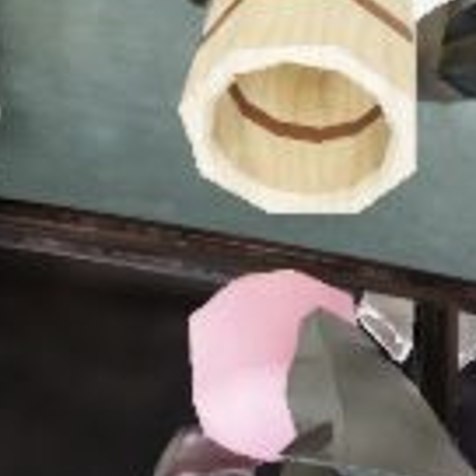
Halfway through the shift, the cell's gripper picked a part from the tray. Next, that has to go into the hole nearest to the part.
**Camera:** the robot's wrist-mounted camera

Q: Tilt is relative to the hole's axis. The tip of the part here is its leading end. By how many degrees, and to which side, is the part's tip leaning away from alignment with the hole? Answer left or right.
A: 13 degrees, left

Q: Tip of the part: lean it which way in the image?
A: Right

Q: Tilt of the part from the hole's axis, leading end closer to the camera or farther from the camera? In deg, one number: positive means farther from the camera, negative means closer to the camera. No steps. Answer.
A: 3

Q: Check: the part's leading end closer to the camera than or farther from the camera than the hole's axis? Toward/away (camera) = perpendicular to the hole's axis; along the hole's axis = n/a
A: Farther

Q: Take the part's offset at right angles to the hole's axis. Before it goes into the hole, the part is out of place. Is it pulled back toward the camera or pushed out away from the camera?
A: Pushed out

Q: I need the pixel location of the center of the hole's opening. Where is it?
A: (300, 139)

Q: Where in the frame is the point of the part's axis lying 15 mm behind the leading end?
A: (279, 379)

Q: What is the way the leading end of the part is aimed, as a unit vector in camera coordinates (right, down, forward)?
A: [-0.07, -0.83, 0.55]

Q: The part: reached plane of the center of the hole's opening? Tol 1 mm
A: No

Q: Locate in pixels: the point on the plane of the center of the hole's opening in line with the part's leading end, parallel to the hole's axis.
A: (290, 183)
